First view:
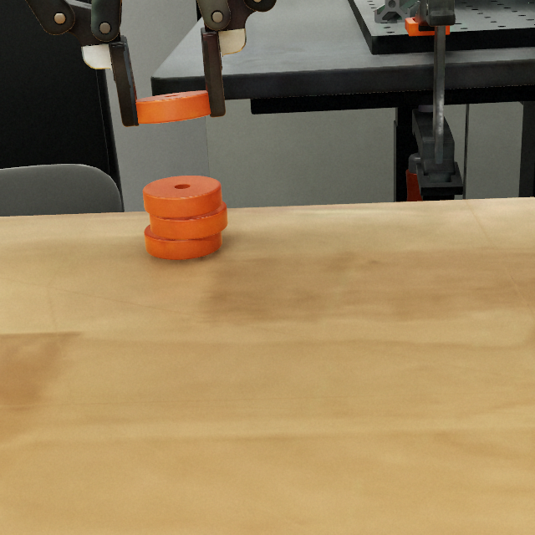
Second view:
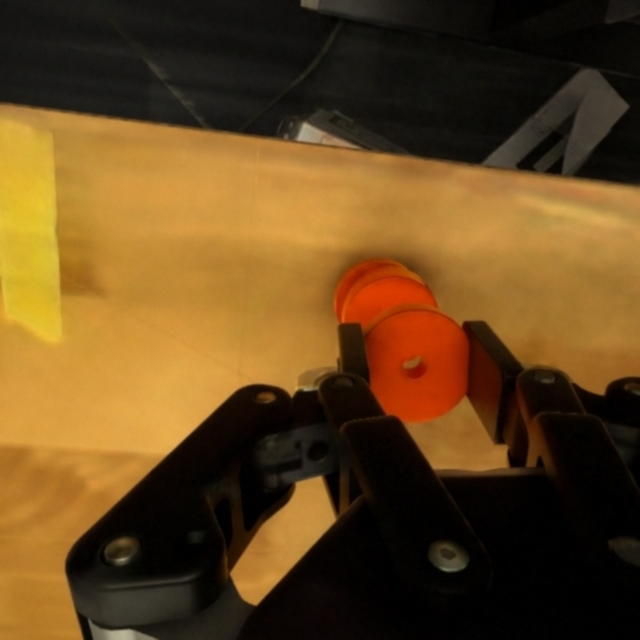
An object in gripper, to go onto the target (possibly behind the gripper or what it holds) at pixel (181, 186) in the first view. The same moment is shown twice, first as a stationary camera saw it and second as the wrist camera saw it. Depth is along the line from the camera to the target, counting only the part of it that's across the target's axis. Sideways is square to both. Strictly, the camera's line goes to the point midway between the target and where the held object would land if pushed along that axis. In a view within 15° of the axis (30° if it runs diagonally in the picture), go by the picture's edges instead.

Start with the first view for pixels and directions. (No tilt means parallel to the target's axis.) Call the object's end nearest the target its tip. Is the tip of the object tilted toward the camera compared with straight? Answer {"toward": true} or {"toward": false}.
{"toward": true}
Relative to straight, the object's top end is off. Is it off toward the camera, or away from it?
away
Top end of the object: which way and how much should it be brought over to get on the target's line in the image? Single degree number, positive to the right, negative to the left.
3°
